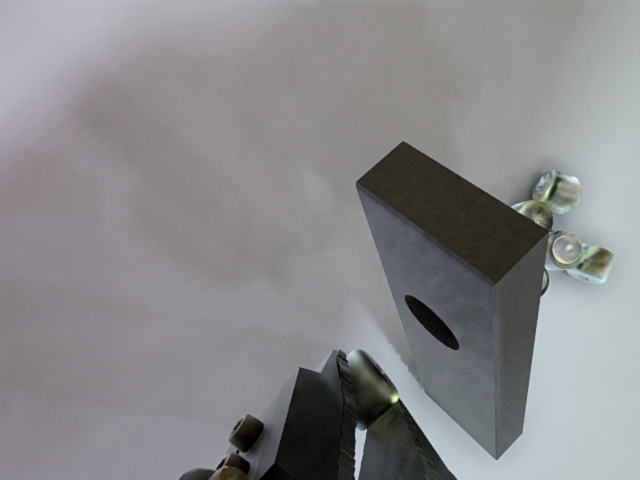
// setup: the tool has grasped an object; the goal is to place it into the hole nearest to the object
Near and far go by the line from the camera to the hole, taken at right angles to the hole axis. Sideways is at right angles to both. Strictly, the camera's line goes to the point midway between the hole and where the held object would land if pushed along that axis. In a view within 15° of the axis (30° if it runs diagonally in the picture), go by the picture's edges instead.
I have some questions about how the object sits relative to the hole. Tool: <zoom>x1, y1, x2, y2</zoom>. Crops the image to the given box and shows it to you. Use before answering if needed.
<zoom>310, 260, 500, 450</zoom>
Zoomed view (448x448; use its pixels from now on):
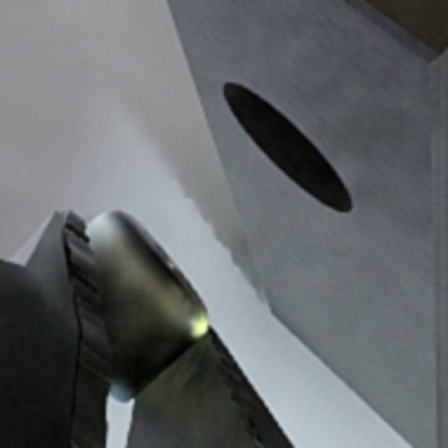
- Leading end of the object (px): (168, 259)
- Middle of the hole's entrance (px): (285, 147)
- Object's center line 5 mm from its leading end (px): (128, 294)
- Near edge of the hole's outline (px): (301, 131)
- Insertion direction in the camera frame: [0.74, -0.65, 0.20]
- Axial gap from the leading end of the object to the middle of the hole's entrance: 16.5 mm
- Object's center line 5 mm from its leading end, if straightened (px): (130, 297)
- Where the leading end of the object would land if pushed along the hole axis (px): (290, 141)
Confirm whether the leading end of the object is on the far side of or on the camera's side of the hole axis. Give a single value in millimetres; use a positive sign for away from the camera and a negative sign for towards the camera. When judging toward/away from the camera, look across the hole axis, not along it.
-3.1
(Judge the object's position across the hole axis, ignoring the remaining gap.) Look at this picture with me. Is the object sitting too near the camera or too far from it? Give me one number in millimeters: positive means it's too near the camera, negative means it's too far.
+3.1 mm
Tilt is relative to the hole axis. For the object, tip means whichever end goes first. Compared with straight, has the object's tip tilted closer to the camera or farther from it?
Closer to the camera.
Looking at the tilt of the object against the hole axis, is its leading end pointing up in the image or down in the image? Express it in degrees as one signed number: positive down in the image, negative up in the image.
4.0
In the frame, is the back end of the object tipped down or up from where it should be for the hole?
up
